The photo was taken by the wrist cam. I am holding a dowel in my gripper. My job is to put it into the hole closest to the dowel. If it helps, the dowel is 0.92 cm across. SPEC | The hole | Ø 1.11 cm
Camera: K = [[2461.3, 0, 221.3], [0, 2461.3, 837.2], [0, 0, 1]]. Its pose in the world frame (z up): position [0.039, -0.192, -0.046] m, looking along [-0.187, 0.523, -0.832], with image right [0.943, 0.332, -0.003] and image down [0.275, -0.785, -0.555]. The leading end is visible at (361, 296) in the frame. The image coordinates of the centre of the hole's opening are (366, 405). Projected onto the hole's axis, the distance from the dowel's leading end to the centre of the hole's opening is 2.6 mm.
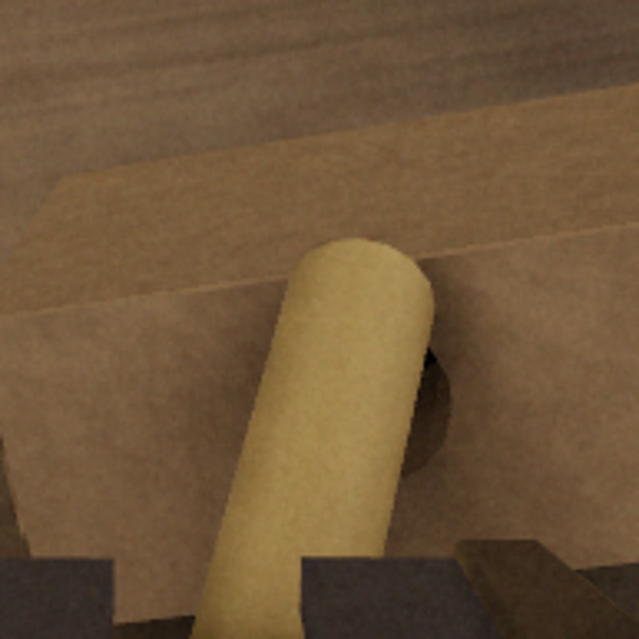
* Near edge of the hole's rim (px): (386, 324)
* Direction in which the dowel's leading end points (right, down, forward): [0.19, -0.76, 0.63]
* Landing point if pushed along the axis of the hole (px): (365, 283)
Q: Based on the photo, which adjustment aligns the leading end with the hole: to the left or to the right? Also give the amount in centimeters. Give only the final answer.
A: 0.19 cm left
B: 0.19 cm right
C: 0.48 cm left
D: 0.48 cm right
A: B
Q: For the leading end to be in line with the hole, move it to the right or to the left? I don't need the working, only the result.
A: Right
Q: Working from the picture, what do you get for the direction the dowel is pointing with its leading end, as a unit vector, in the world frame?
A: [-0.15, 0.98, -0.10]
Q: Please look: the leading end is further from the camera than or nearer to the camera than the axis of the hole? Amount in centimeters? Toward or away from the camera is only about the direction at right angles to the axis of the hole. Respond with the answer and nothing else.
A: Nearer, 0.79 cm
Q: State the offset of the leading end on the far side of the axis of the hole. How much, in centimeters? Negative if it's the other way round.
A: -0.79
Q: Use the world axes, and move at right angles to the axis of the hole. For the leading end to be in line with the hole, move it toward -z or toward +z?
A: -z
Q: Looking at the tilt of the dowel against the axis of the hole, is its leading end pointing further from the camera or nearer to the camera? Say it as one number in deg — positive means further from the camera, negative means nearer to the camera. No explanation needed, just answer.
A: -19
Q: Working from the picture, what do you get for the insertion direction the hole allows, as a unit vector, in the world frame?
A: [-0.17, 0.89, -0.42]
